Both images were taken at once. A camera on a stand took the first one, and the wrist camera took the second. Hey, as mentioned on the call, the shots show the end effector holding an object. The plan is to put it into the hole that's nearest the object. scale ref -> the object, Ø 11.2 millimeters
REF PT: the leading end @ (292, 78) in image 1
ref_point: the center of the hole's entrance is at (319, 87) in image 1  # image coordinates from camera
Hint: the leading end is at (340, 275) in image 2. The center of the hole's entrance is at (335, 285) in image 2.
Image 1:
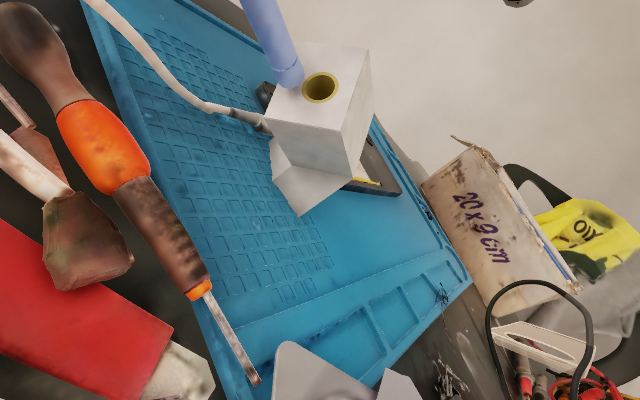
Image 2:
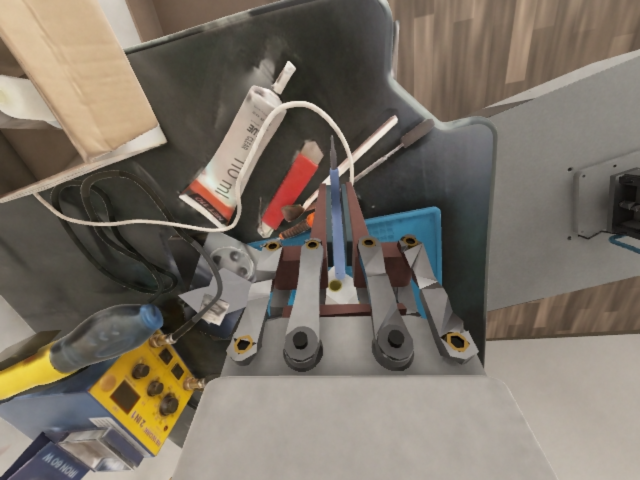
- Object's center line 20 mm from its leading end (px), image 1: (275, 39)
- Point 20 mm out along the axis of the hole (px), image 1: (308, 50)
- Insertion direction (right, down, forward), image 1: [0.19, 0.35, 0.92]
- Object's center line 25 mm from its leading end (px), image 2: (339, 261)
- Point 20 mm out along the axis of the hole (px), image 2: (333, 275)
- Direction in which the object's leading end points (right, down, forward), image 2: [0.10, 0.67, 0.74]
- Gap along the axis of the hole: 4.4 mm
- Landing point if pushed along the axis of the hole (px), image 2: (340, 278)
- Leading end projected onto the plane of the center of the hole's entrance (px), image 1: (295, 86)
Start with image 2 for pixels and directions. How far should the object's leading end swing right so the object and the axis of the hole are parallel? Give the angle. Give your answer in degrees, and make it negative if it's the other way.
1
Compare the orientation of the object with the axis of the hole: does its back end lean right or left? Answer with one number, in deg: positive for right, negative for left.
1
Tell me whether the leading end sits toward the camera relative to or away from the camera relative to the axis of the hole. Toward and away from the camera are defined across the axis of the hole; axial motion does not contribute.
Away
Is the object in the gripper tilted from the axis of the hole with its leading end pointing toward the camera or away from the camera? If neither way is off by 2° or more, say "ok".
ok
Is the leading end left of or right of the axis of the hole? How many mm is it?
6.3 mm right
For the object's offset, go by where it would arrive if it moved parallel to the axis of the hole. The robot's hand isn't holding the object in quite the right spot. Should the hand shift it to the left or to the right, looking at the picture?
It should shift it to the left.
